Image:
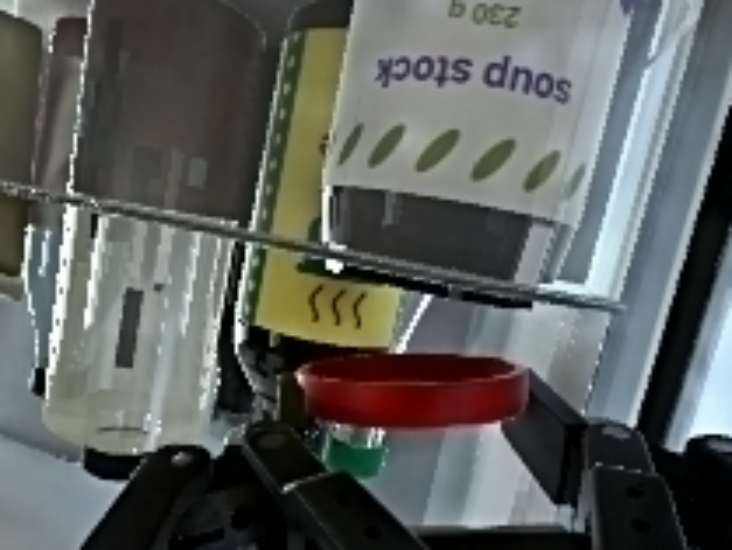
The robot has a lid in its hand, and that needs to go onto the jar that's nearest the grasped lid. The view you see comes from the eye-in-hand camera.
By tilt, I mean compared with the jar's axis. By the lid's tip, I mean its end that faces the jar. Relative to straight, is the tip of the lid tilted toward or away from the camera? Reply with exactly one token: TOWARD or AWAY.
AWAY

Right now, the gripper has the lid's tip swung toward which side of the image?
Left

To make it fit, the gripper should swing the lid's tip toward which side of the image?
Right
